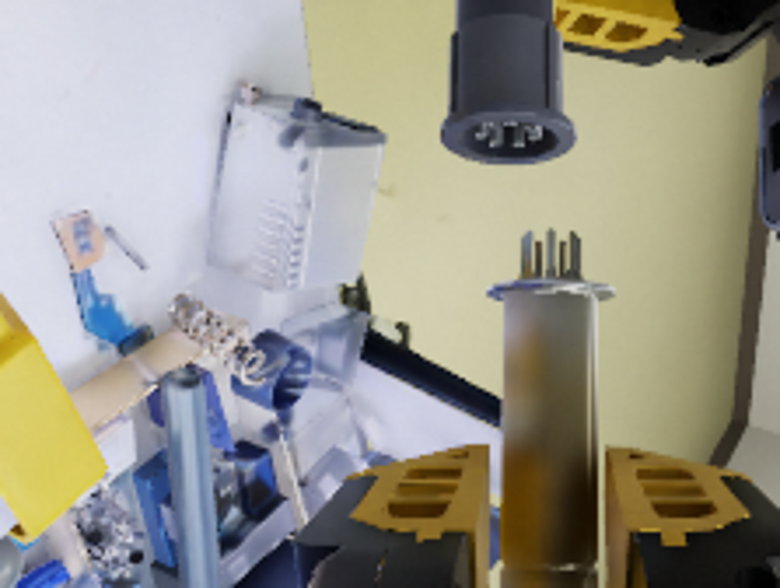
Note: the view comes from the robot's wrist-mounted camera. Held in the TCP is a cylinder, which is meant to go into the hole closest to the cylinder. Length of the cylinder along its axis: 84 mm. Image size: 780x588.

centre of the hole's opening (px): [508, 141]
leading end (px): [550, 234]
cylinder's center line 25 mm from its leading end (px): [550, 345]
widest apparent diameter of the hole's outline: 97 px
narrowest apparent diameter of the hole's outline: 37 px
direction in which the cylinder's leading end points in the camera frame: [0.00, -0.98, 0.18]
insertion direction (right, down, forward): [-0.01, -0.97, 0.24]
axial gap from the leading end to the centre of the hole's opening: 18.5 mm
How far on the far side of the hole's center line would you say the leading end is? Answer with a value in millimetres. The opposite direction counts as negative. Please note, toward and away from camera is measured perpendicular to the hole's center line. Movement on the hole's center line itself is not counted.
9.6
